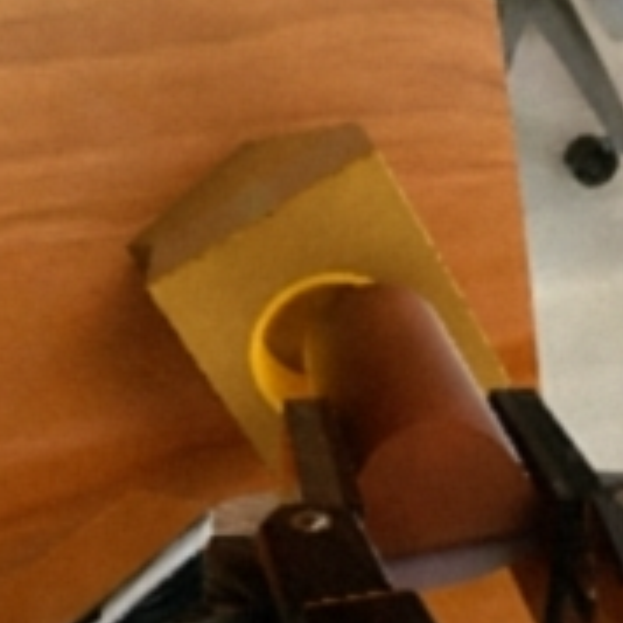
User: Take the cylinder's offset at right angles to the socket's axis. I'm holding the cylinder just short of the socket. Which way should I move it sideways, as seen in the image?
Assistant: Left.
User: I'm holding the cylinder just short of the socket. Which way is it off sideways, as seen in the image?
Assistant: Right.
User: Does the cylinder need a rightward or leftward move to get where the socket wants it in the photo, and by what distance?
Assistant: Leftward, 7.6 mm
